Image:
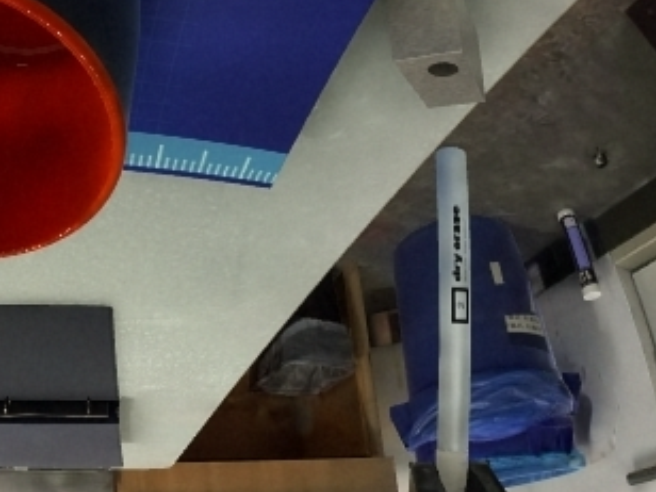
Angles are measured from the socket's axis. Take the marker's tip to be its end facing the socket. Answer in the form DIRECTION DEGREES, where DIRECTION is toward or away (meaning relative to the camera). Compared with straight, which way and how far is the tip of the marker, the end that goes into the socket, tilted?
away 5
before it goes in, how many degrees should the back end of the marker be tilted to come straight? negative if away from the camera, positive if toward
-5°
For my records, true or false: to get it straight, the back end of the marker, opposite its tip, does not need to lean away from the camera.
False
